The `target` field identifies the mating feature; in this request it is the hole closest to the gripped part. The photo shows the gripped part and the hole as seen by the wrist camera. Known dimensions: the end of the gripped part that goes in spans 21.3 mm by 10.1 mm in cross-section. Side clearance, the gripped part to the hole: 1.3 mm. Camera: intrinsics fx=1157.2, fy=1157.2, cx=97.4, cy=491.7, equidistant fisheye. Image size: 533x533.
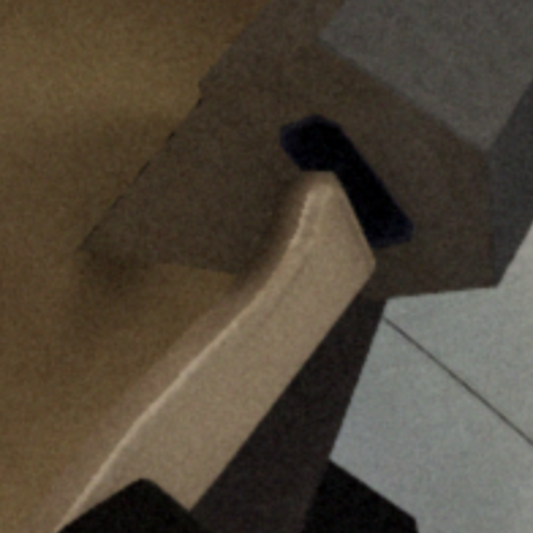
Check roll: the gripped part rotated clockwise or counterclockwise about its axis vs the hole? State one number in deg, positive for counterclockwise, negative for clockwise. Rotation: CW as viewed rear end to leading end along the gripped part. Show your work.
Across its leading end, its midline runs from [318, 164] to [362, 262]
Matched to the hole, that would run from [304, 165] to [375, 263]
So it's rolled about 17° clockwise
Answer: -17
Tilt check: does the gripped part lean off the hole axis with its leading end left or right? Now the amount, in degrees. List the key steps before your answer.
Leading end at [341, 215]
50 mm back along its center line: [142, 458]
If it were straight, that would be at [163, 467]
The difference has a component of 22.9 px left
At about 7.46 px/mm, that's 22.9 / 7.46 = 3.1 mm
Its rear end leans asin(3.1 / 50) = 4° that way, so its leading end points right
Answer: 4 degrees right
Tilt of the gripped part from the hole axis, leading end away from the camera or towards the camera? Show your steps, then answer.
Leading end at [341, 215]
50 mm back along its center line: [142, 458]
If it were straight, that would be at [163, 467]
The difference has a component of 5.3 px away from the camera
At about 2.57 px/mm, that's 5.3 / 2.57 = 2.1 mm
Its rear end leans asin(2.1 / 50) = 2° that way, so its leading end points towards the camera
Answer: Towards
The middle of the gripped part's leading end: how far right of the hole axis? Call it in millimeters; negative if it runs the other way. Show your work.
Leading end at [341, 215], hole at [346, 184]
Gap along the axis ≈ 5.4 mm
Pushed straight in, it lands at [357, 192]
Its miss has a component of 13.4 px right
Scale that way ≈ 6.52 px/mm
Offset = 13.4 / 6.52 = 2.1 mm
Answer: +2.1
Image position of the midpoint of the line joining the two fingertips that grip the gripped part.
[125, 528]
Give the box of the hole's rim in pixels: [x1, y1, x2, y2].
[286, 120, 407, 243]
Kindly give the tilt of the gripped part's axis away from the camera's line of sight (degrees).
57
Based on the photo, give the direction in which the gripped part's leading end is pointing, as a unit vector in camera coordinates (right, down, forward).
[0.62, -0.75, 0.26]
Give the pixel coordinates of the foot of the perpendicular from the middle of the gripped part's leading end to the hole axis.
[330, 207]
